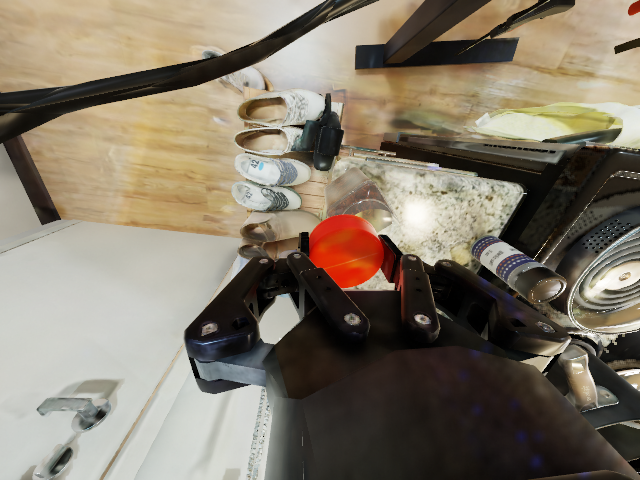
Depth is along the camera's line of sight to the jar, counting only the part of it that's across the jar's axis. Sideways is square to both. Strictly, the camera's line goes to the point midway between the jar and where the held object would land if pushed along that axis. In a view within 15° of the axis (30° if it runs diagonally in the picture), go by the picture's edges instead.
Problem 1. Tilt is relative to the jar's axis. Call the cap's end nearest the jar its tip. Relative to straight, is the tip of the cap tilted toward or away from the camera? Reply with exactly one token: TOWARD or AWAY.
TOWARD
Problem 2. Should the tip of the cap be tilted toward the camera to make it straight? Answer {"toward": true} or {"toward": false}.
{"toward": false}
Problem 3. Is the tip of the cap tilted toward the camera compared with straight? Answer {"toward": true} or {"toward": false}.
{"toward": true}
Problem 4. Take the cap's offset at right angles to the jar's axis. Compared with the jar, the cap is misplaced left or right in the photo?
Left
